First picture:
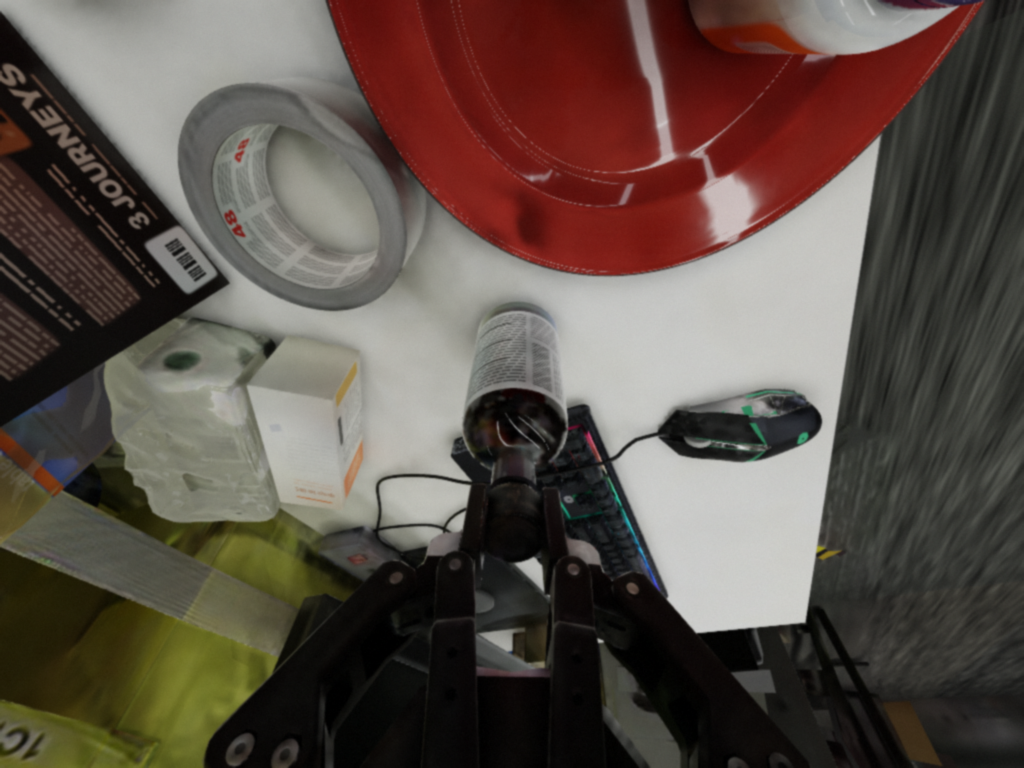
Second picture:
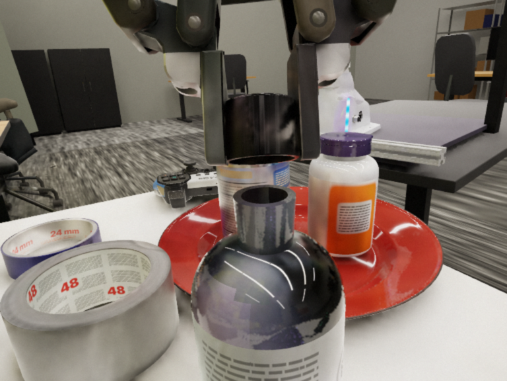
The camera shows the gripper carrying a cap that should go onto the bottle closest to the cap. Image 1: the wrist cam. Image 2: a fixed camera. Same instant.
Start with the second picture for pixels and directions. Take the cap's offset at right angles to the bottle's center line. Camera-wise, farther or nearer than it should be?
Farther
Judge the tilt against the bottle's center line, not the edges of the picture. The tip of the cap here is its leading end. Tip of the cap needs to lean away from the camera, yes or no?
Yes
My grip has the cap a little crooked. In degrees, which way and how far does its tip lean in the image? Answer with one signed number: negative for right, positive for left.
-2°
